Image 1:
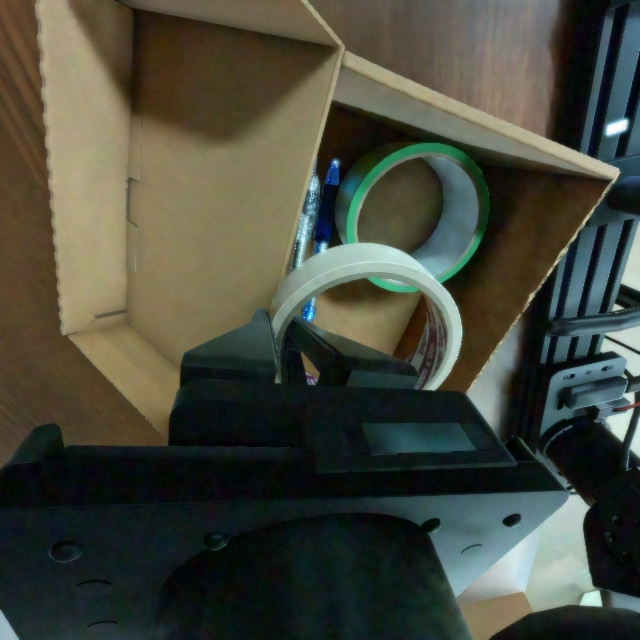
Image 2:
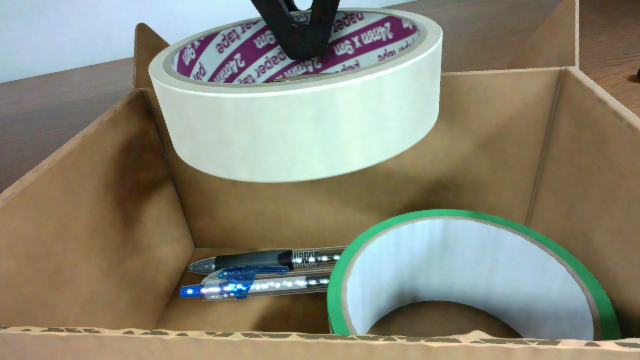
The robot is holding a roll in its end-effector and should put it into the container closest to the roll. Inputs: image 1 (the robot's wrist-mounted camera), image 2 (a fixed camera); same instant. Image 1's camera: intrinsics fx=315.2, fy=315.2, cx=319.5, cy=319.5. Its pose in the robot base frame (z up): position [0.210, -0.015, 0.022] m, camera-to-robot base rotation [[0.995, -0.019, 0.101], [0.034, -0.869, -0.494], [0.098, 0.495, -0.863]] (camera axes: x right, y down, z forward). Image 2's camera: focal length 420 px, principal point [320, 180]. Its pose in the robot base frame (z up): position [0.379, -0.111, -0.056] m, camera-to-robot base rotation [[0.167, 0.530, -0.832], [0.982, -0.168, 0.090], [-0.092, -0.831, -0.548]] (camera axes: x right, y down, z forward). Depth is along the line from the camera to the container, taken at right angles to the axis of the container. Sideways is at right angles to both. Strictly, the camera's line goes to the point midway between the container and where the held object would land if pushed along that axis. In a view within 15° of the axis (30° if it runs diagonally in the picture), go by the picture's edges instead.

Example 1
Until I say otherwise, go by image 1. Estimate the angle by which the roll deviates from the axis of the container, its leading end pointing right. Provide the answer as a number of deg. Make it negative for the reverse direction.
+1
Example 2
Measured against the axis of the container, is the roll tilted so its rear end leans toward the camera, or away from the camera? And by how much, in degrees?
0°
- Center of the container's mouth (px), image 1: [398, 317]
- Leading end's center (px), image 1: [354, 327]
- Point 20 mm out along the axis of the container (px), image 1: [411, 337]
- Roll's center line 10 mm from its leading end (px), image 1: [358, 338]
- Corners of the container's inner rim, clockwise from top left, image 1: [339, 65], [608, 178], [428, 444], [245, 419]
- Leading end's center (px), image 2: [304, 111]
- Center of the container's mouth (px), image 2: [326, 156]
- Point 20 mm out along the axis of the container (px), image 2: [320, 94]
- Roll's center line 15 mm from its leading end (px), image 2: [298, 69]
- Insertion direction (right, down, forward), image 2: [0.09, 0.83, 0.55]
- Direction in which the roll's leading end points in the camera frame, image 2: [0.11, 0.83, 0.54]
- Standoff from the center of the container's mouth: 4.7 mm
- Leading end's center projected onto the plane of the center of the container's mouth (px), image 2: [305, 123]
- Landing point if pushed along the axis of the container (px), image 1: [352, 323]
